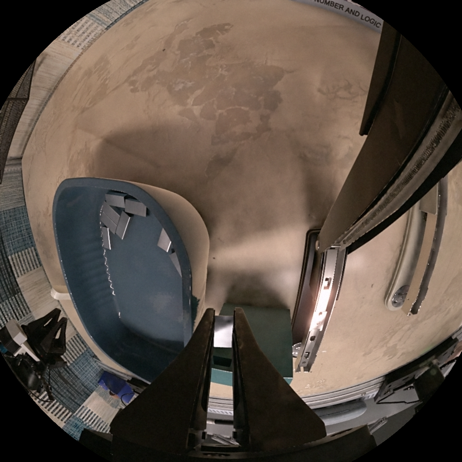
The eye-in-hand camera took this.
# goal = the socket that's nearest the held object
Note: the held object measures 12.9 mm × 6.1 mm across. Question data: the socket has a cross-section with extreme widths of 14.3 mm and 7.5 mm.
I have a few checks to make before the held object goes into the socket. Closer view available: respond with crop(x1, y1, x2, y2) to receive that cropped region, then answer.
crop(190, 300, 290, 400)
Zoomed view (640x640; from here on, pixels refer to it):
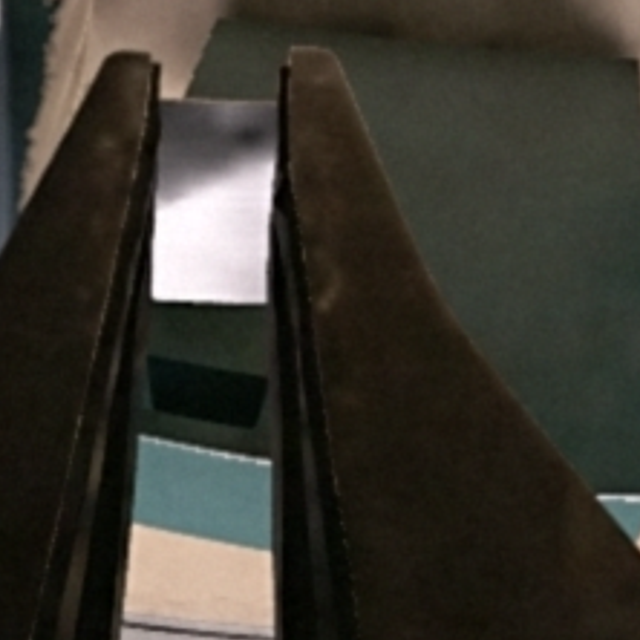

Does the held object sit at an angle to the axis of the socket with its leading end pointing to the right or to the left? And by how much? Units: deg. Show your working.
Leading end at (213, 280)
20 mm back along its center line: (220, 136)
If it were straight, that would be at (208, 149)
The difference has a component of 13.6 px to the right
At about 10.91 px/mm, that's 13.6 / 10.91 = 1.2 mm
Its tail end leans asin(1.2 / 20) = 3° that way, so its leading end points to the left
So: left, 3°

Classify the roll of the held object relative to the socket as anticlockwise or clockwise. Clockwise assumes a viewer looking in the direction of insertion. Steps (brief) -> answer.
Across its leading end, its midline runs from (150, 277) to (277, 281)
Matched to the socket, that would run from (152, 267) to (276, 292)
So it's rolled about 14° anticlockwise
So: anticlockwise

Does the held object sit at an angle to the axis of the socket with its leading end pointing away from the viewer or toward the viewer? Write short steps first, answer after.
If it were straight, the held object would be seen about 38° from end-on
It's seen about 43° from end-on
Its tail end leans 43 - 38 = 5° away from the viewer, so its leading end points toward the viewer
So: toward

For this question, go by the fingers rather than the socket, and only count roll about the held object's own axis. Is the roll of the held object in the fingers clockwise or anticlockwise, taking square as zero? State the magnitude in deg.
anticlockwise, 1°

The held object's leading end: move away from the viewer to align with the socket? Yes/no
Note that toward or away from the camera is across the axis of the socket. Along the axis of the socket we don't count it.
no

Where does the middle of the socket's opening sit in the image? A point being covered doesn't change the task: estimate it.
(198, 391)

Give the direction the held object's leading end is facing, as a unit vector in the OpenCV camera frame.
[-0.05, 0.98, 0.18]

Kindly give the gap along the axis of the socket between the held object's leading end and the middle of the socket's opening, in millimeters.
16.9 mm

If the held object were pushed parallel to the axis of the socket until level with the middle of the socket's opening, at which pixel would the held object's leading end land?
(218, 367)
